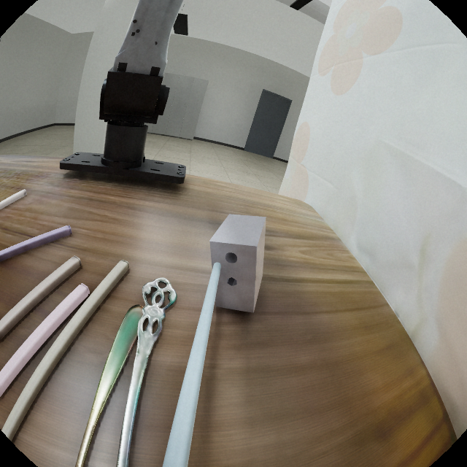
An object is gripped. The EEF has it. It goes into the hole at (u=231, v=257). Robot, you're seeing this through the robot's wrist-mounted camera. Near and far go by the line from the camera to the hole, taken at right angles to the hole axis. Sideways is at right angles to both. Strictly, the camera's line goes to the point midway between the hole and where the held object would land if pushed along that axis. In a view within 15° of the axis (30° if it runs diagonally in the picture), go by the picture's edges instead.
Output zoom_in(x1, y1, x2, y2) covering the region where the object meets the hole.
zoom_in(170, 220, 270, 320)
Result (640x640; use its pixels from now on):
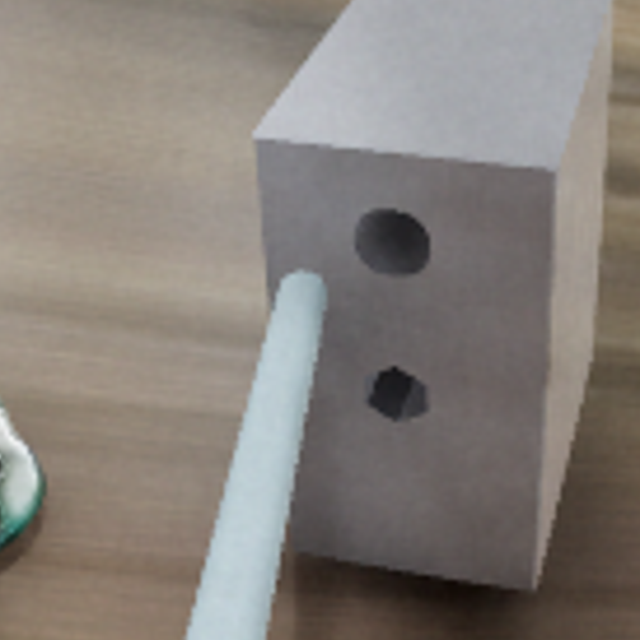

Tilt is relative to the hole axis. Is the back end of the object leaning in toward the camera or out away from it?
toward

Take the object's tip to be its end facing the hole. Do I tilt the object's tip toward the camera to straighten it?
Yes.

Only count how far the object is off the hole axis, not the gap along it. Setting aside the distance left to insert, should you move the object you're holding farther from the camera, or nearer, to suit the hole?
Nearer

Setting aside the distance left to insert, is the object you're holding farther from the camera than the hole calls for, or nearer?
Farther

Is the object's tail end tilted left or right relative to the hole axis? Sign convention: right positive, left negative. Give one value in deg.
+9.4

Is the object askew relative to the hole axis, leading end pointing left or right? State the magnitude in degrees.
left, 9.4°

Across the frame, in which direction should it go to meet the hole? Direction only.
right

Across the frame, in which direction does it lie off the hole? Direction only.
left
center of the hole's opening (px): (391, 243)
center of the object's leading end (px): (304, 286)
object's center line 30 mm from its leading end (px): (252, 517)
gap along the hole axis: 4.6 mm
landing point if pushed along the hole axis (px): (320, 257)
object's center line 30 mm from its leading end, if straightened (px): (175, 516)
